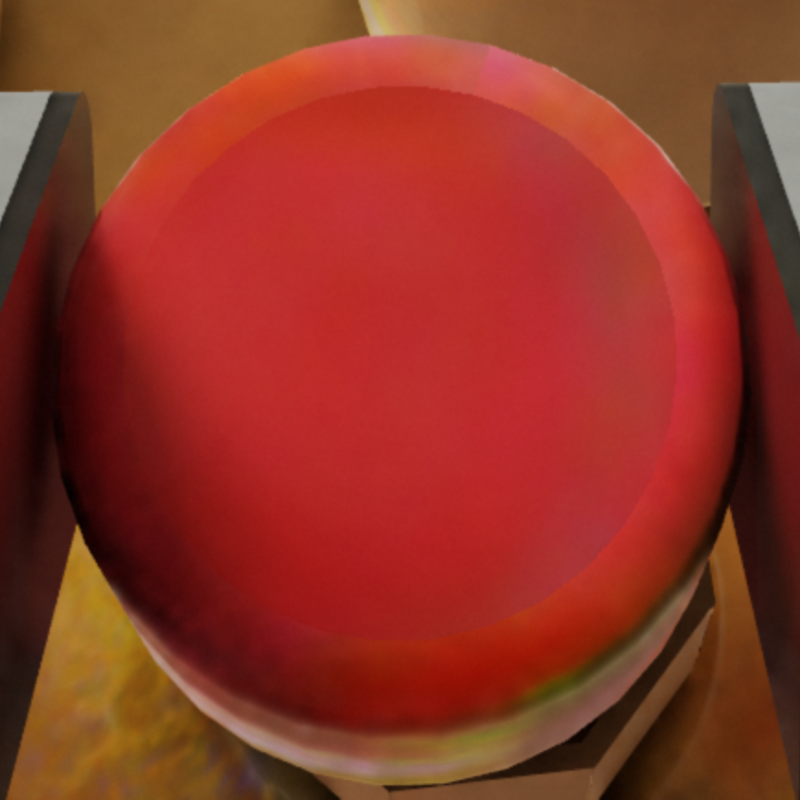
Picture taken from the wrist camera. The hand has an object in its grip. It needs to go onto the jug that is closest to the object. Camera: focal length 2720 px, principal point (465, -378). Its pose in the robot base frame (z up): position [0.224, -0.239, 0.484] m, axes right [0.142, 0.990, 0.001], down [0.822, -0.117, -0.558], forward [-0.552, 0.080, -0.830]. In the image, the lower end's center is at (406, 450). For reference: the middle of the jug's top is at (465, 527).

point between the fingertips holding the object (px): (402, 291)
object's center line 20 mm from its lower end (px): (402, 358)
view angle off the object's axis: 12.9°
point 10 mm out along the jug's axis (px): (466, 477)
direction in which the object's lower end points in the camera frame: [-0.01, 0.50, 0.87]
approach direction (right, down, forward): [0.00, 0.56, 0.83]
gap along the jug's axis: 8 mm
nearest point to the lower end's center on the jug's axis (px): (466, 489)
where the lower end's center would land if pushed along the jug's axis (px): (408, 490)
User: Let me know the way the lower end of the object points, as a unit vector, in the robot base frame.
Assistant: [-0.07, 0.00, -1.00]
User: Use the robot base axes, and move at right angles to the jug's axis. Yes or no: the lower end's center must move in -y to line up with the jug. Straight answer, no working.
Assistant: no
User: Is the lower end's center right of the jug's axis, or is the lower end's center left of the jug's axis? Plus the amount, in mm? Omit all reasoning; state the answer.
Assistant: left, 3 mm
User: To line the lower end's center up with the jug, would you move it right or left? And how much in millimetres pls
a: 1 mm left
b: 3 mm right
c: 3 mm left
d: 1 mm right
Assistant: b
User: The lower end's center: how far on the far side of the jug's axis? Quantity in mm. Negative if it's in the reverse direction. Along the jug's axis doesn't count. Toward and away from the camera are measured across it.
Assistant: 2
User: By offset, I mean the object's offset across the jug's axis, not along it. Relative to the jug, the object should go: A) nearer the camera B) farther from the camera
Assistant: A
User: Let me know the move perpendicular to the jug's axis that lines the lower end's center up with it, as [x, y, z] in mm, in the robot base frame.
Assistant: [2.7, 3.0, 0.0]
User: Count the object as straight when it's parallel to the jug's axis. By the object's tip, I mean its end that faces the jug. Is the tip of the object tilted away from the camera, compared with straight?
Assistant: Yes
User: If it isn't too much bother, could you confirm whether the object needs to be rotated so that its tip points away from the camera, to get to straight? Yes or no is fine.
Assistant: No
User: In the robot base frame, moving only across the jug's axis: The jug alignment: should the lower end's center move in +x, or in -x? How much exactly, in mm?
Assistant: +x, 3 mm
